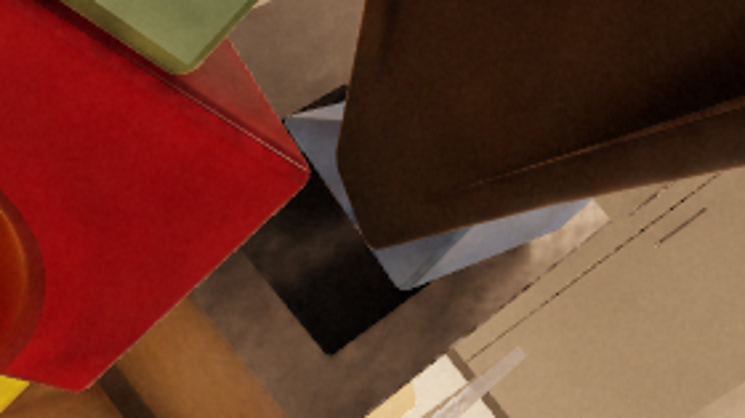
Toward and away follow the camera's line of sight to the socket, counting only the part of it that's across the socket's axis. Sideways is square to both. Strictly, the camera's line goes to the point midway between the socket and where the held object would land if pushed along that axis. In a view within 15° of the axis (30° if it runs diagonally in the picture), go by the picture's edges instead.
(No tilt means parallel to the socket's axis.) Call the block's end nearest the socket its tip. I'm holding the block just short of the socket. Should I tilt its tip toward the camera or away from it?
Away from the camera.
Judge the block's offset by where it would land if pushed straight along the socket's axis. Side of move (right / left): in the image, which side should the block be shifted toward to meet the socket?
Left
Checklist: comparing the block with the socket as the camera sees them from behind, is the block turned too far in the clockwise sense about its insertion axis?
Yes
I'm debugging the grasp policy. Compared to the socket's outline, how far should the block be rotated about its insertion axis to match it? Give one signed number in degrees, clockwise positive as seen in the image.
-10.2°
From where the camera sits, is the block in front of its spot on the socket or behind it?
behind
